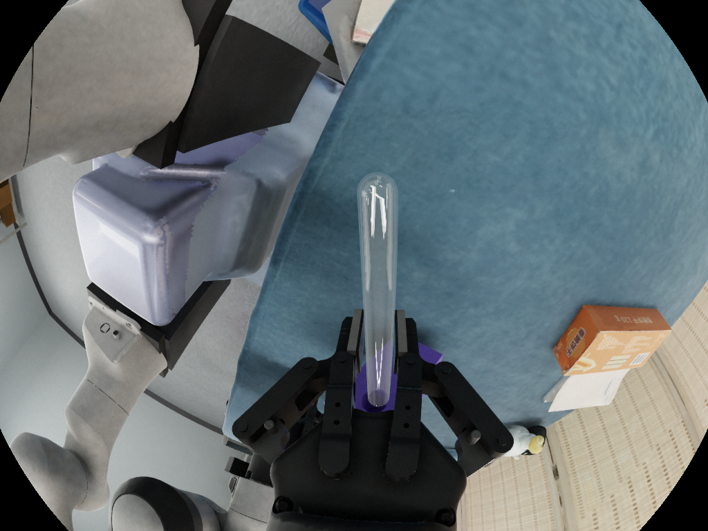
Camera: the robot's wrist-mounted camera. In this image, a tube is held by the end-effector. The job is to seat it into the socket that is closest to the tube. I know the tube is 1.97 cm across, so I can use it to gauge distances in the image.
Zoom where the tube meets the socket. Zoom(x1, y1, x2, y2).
zoom(330, 350, 430, 450)
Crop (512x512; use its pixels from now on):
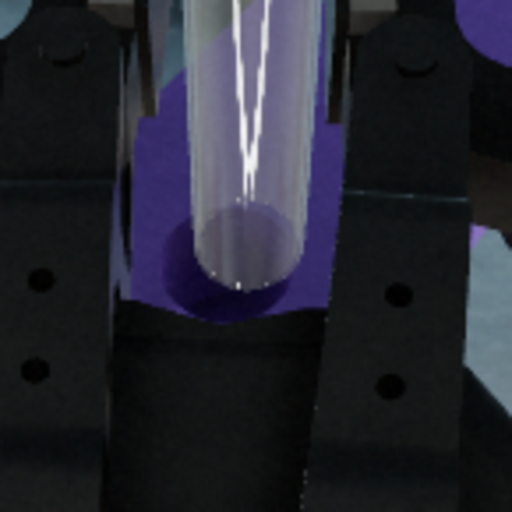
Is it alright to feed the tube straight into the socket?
No. Shift the tube 4.0 mm left. Then guide it straight in.
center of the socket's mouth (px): (227, 263)
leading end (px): (248, 244)
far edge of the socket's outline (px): (226, 206)
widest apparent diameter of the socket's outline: 136 px
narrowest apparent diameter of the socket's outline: 115 px
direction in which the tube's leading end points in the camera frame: [0.06, 0.84, 0.54]
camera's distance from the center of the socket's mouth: 26.4 cm
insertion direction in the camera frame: [0.07, 0.84, 0.55]
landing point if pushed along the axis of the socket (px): (248, 259)
